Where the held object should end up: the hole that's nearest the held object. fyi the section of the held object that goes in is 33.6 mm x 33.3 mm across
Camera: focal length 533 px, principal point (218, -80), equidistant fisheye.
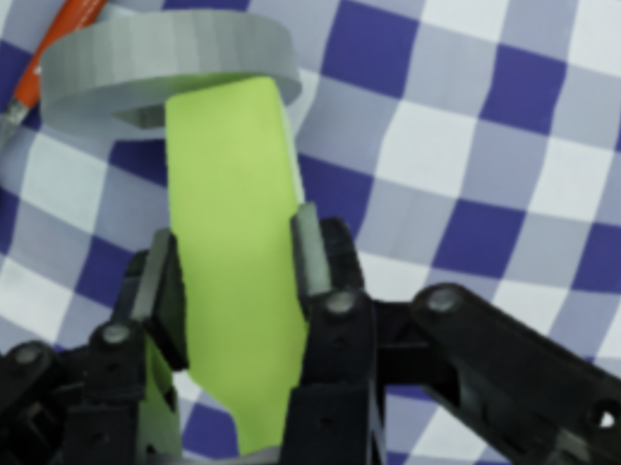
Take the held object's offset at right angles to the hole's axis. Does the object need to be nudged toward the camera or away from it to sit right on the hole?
Away from it

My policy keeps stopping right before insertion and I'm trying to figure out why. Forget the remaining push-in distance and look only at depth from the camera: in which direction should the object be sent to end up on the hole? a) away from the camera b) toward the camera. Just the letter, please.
a

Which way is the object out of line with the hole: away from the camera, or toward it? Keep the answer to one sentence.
It is out of line toward the camera.

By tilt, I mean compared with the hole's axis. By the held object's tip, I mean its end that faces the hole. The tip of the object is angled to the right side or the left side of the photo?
It is angled to the right side.

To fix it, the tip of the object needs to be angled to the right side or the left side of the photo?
It needs to be angled to the left side.

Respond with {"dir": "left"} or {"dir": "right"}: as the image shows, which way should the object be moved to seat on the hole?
{"dir": "left"}

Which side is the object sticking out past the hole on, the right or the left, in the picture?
right

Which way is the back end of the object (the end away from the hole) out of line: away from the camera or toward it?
Toward it
